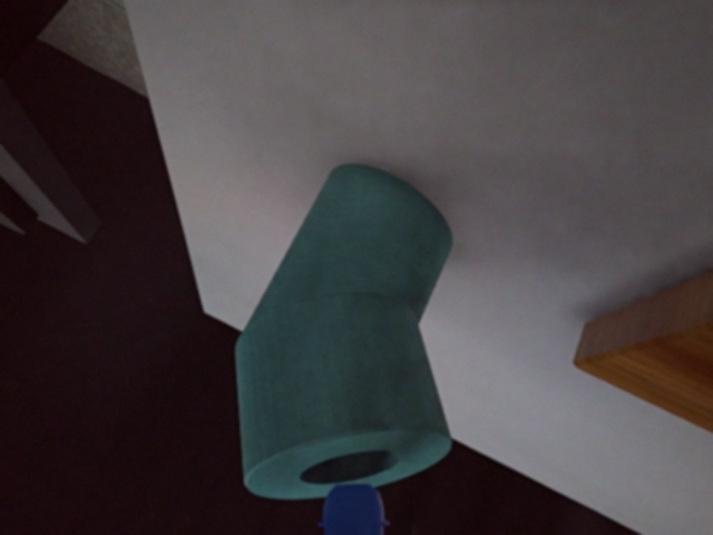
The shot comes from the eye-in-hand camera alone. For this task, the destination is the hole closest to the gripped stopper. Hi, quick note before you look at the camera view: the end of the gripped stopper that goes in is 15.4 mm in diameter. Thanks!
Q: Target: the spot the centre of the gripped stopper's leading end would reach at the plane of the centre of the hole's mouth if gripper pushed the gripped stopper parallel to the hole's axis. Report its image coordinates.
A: x=350, y=468

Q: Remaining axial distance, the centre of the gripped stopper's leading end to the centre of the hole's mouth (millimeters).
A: 3.0 mm

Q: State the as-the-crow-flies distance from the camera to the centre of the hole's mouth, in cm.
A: 10.9 cm

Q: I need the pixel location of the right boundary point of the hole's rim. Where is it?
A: x=401, y=457

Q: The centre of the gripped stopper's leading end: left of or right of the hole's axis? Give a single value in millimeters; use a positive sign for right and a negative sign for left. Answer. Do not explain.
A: -0.2

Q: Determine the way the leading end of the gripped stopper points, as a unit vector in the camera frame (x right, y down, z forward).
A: [-0.02, -0.91, 0.42]

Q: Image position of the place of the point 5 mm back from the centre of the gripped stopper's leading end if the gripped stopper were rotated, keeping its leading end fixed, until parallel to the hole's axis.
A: x=358, y=513

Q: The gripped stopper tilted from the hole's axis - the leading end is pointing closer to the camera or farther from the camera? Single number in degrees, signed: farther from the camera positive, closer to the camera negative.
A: -9.9

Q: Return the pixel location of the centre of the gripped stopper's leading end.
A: x=353, y=484

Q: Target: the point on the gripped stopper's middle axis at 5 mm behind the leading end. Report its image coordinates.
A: x=353, y=514

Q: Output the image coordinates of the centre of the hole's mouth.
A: x=351, y=468

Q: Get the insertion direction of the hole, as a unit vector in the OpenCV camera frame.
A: [-0.19, -0.81, 0.56]

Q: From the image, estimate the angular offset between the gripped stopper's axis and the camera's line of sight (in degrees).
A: 87.2
